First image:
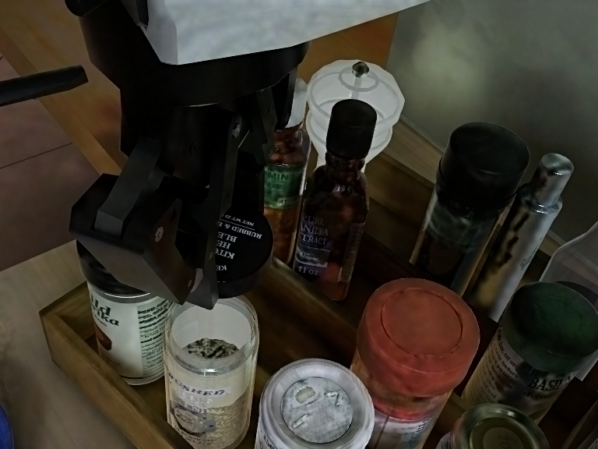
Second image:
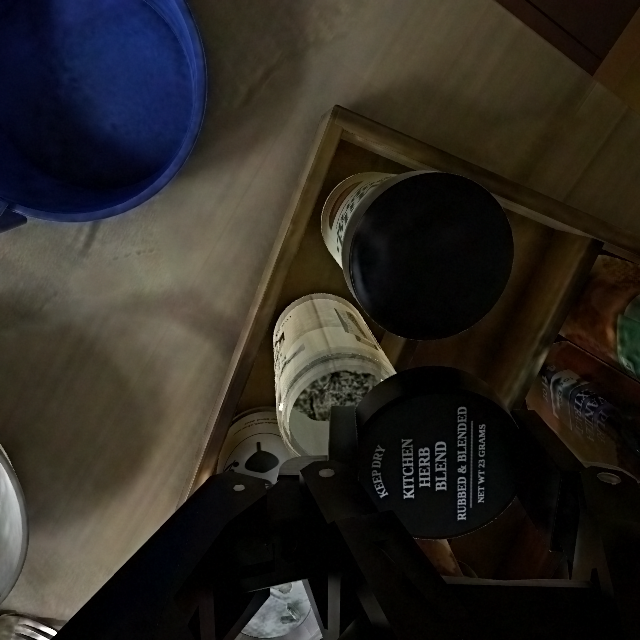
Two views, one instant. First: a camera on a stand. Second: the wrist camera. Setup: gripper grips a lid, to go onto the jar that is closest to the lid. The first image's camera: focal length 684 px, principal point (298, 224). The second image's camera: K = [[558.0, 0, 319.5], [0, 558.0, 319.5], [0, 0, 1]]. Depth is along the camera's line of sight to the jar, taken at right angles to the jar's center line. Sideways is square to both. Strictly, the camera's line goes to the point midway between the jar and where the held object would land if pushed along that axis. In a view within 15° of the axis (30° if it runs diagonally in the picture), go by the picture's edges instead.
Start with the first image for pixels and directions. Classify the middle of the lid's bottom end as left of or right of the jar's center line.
right
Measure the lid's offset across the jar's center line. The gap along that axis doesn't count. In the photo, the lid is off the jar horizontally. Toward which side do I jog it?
The left side
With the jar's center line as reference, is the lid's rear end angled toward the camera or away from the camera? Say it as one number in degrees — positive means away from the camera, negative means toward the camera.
-7
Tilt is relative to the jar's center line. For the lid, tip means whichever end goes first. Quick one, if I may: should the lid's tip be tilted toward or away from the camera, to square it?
Toward
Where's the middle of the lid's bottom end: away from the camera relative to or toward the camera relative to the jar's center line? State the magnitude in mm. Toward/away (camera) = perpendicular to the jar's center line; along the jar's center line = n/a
away, 21.7 mm
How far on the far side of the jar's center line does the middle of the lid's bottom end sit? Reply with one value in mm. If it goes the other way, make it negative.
21.7
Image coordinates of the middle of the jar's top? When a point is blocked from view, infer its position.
(211, 321)
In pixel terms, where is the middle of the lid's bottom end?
(220, 254)
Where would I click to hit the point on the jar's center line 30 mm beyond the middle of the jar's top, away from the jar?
(213, 282)
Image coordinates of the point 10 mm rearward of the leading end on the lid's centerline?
(220, 241)
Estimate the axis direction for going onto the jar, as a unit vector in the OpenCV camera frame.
[-0.11, 0.68, 0.72]
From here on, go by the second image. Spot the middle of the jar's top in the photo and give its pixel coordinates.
(347, 425)
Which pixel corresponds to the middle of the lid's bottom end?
(429, 441)
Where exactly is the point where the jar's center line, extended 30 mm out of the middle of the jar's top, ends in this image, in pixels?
(361, 473)
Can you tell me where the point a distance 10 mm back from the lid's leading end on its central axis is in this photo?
(434, 460)
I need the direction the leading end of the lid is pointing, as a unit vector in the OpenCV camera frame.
[0.02, -0.32, 0.95]
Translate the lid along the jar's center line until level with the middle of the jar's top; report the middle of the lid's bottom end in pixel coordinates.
(408, 406)
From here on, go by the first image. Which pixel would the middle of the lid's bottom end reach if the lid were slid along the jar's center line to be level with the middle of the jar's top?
(218, 285)
